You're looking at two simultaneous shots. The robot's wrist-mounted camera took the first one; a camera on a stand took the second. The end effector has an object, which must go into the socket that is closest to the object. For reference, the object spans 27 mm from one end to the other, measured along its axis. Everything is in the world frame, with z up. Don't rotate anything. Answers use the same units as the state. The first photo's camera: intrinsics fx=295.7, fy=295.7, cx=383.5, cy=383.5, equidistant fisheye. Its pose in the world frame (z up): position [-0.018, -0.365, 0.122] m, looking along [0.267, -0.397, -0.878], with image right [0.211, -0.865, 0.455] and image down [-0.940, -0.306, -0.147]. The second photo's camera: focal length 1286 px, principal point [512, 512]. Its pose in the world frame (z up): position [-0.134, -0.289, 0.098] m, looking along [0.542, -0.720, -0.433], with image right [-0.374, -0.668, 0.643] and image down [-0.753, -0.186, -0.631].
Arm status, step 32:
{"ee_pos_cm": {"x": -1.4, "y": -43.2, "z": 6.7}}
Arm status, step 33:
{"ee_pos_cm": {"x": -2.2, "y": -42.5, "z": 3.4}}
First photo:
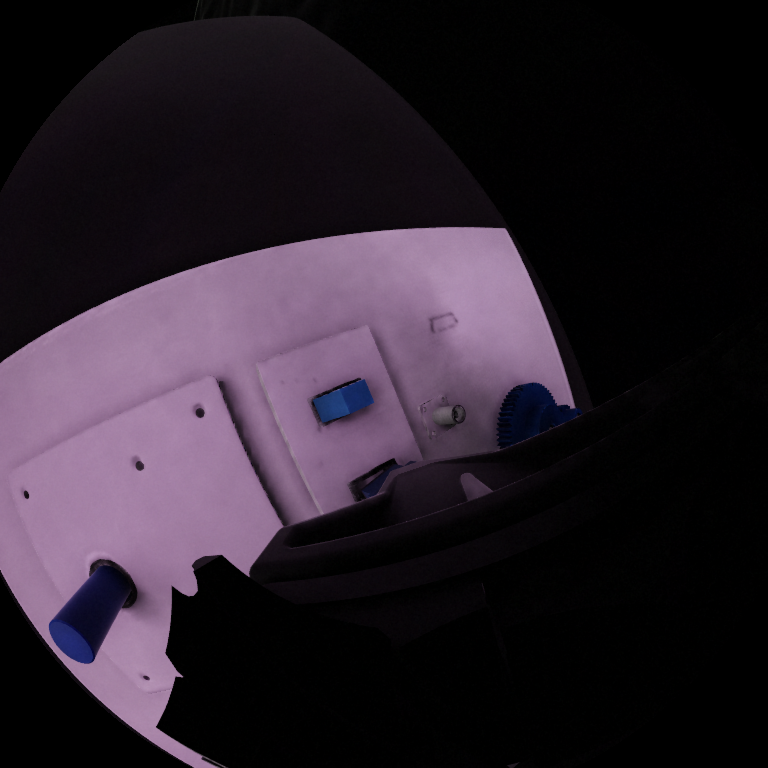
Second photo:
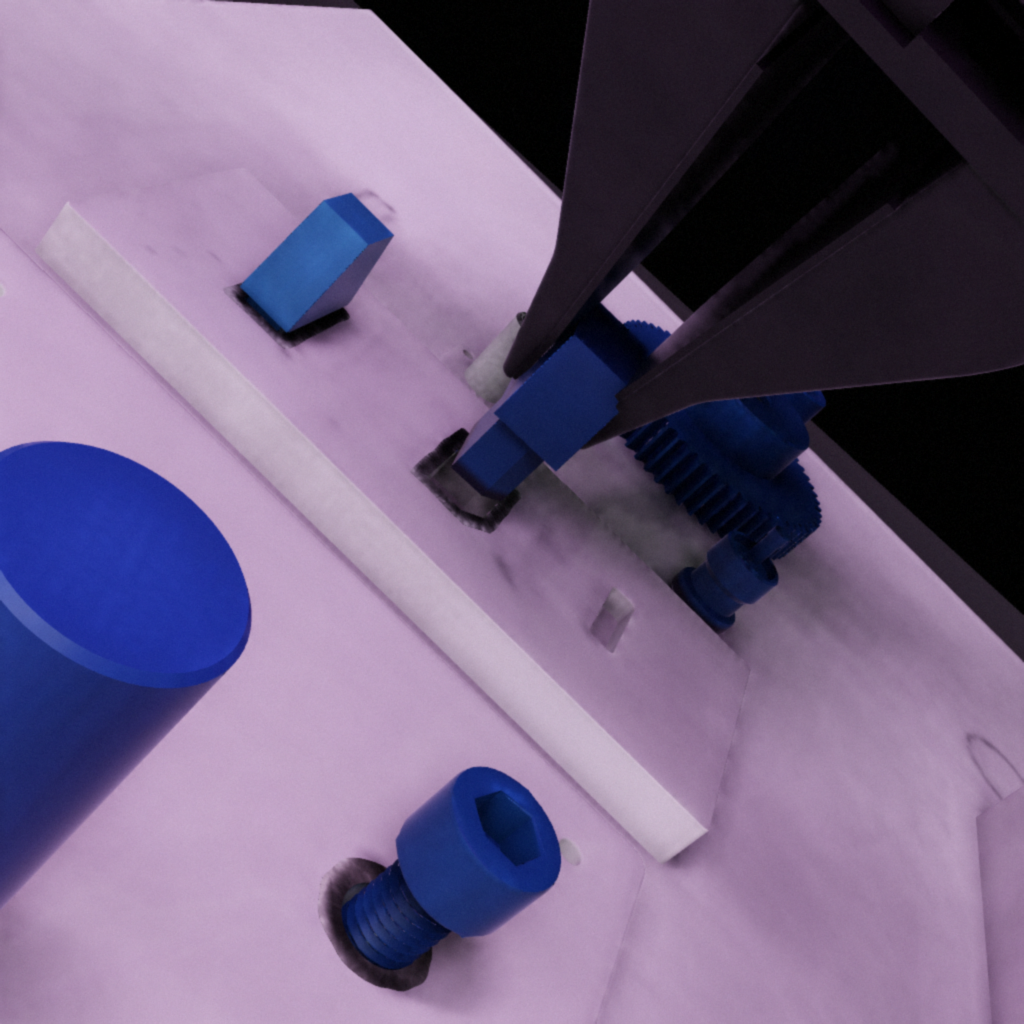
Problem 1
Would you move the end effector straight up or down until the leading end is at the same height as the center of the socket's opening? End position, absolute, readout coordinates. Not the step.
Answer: {"x": -2.2, "y": -42.5, "z": 3.1}
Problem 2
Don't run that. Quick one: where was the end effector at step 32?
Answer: {"x": -1.4, "y": -43.2, "z": 6.7}
